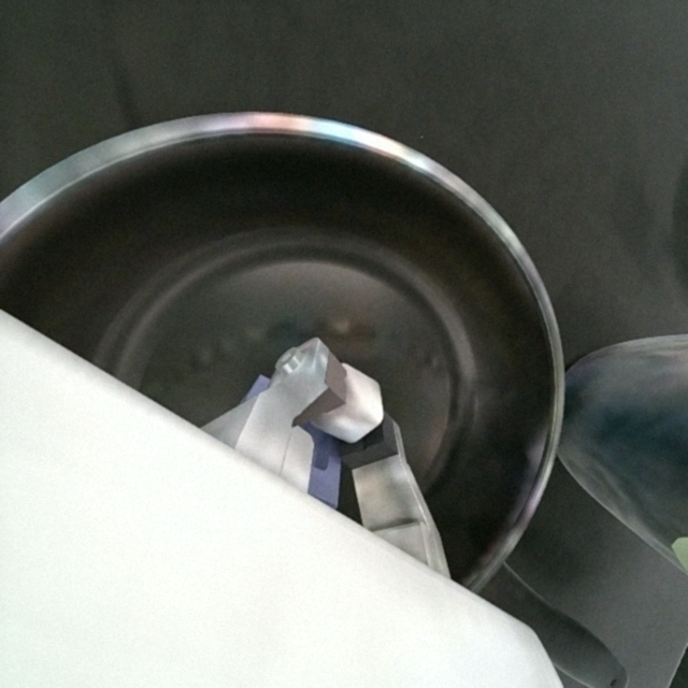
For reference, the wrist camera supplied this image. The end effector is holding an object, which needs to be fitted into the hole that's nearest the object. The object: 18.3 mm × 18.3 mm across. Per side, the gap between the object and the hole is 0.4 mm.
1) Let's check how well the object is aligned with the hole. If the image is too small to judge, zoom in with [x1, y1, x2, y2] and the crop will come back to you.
[250, 380, 400, 530]
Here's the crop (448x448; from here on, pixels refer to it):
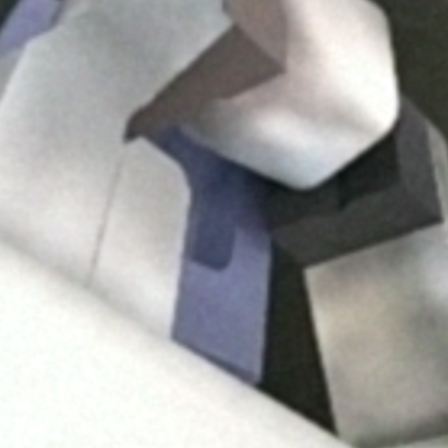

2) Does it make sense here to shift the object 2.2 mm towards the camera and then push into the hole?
Not yet. Roll the object 3 degrees clockwise, as seen from its back end. Then make that move, and guide it straight in.

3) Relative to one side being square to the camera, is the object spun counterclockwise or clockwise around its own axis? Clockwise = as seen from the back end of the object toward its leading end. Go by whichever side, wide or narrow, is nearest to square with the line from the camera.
counterclockwise

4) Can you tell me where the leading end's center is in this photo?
(243, 108)

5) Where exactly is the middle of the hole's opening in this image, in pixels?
(177, 175)

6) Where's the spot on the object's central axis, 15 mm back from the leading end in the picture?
(319, 40)

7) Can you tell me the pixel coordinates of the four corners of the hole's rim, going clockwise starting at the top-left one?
(130, 85), (246, 145), (229, 278), (88, 213)

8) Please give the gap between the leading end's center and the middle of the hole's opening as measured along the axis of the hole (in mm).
13.4 mm

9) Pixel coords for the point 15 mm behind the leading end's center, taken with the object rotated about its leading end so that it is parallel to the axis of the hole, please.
(319, 37)

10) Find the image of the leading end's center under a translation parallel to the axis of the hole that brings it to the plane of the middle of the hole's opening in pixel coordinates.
(184, 163)

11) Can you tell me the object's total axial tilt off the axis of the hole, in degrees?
2 degrees
